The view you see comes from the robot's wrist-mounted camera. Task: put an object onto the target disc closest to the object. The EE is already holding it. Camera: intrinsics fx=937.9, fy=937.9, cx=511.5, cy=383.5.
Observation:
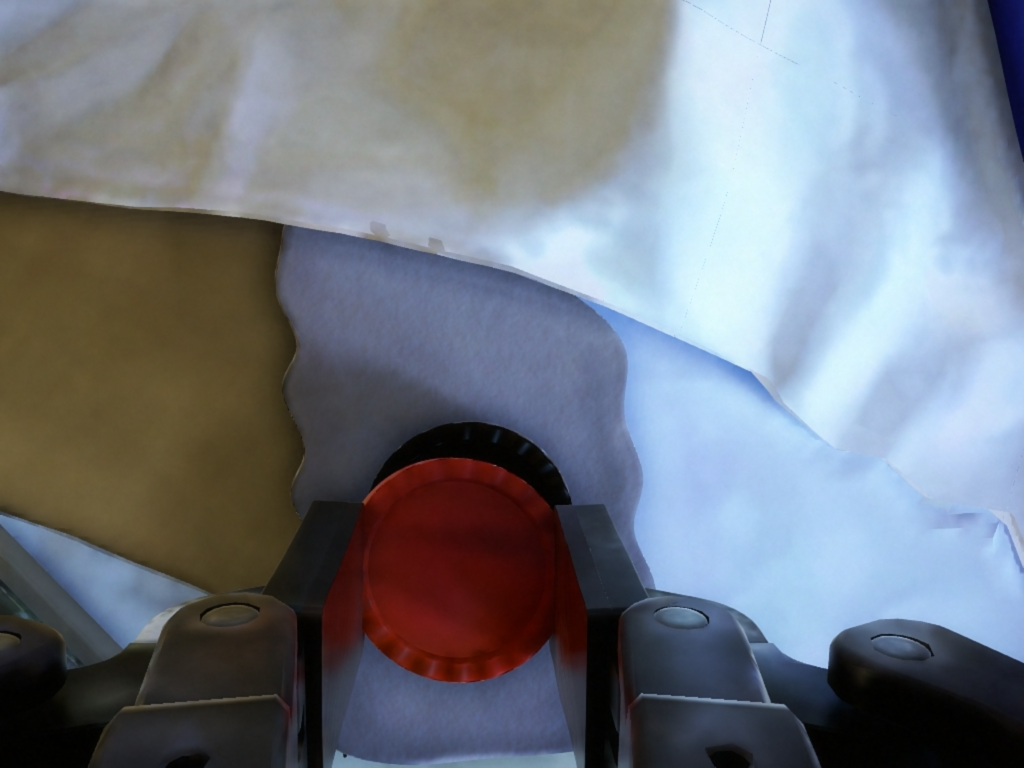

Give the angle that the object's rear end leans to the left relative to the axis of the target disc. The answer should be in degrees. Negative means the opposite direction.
0
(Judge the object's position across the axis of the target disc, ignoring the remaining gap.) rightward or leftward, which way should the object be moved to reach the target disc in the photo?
rightward
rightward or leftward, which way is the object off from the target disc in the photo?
leftward
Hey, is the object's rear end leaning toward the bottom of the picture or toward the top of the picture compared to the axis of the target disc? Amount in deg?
up, 5°
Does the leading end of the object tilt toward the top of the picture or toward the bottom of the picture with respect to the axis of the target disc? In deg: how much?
down, 5°
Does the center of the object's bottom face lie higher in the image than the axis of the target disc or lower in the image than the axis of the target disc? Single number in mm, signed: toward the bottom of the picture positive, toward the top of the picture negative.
4.8
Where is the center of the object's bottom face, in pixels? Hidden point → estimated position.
(453, 564)
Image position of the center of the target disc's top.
(469, 526)
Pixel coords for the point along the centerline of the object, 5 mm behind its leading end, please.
(453, 570)
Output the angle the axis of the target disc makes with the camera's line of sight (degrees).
12°
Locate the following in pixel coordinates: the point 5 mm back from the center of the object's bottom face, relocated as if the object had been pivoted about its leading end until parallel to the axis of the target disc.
(452, 573)
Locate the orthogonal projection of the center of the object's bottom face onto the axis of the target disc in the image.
(469, 531)
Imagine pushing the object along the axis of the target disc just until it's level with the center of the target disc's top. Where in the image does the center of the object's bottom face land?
(453, 558)
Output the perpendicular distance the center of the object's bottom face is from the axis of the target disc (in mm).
5.4 mm
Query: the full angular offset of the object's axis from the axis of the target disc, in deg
5°
